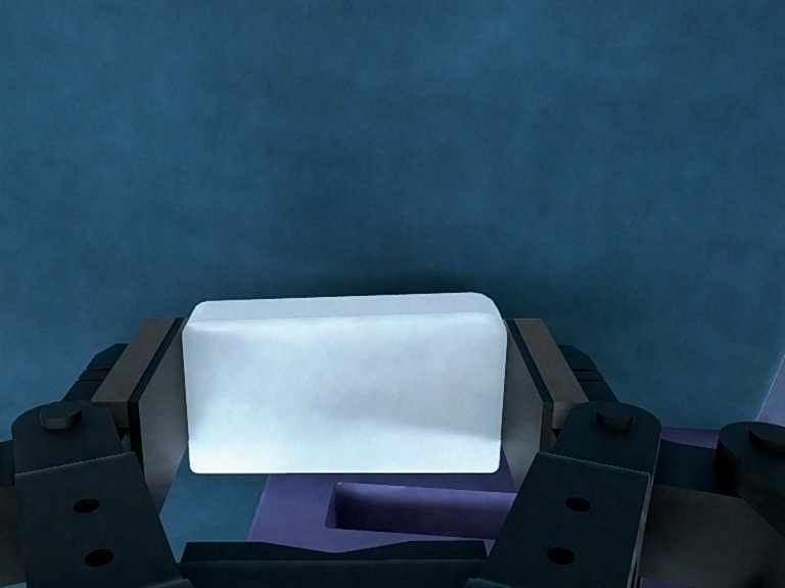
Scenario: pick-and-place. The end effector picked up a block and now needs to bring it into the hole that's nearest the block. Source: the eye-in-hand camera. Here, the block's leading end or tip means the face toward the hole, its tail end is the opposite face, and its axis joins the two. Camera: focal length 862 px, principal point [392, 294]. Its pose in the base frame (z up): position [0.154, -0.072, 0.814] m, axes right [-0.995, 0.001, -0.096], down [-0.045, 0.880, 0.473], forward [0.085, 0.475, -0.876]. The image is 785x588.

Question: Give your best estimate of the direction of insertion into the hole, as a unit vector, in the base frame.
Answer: [0.00, 1.00, 0.00]
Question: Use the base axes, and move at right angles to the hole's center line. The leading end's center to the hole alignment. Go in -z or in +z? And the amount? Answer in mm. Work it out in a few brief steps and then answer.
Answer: Move right ≈ 25.1 mm, along [-1.00, 0.00, -0.07]
Move away from the camera ≈ -4.3 mm, along [0.07, 0.00, -1.00]
z: 25.1 × -0.07 + -4.3 × -1.0 = 2.5 mm
=> +z, 2.5 mm
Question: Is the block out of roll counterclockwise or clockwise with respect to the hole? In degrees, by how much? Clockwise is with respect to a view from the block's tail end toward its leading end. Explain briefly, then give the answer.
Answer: Across its leading end, its midline runs from [195, 458] to [494, 457]
Matched to the hole, that would run from [200, 448] to [496, 467]
So it's rolled about 7° counterclockwise
=> Counterclockwise, 7°
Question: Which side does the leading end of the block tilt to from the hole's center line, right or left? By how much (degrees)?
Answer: Left, 1°
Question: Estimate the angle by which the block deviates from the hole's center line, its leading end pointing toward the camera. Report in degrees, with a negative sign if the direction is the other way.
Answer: 9
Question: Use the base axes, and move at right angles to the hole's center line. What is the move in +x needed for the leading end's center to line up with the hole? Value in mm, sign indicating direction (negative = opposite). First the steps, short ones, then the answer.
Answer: Move right ≈ 25.1 mm, along [-1.00, 0.00, -0.07]
Move away from the camera ≈ -4.3 mm, along [0.07, 0.00, -1.00]
x: 25.1 × -1.0 + -4.3 × 0.07 = -25.4 mm
=> -25.4
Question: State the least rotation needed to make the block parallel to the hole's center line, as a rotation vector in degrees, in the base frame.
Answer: [-9, 0, 0]
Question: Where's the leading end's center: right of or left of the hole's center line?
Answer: Left
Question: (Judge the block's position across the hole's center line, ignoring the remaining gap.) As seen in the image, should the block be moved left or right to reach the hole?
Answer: Right
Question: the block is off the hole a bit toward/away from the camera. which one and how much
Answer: away, 4.3 mm
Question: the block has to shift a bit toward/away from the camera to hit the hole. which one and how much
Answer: toward, 4.3 mm
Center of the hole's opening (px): [479, 514]
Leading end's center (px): [346, 457]
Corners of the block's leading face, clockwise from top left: [201, 442], [490, 442], [499, 474], [189, 475]
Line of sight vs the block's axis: 60°
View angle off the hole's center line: 48°
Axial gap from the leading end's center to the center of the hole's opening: 9.3 mm
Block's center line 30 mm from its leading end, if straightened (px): [341, 319]
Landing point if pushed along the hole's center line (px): [347, 495]
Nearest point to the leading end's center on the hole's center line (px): [481, 475]
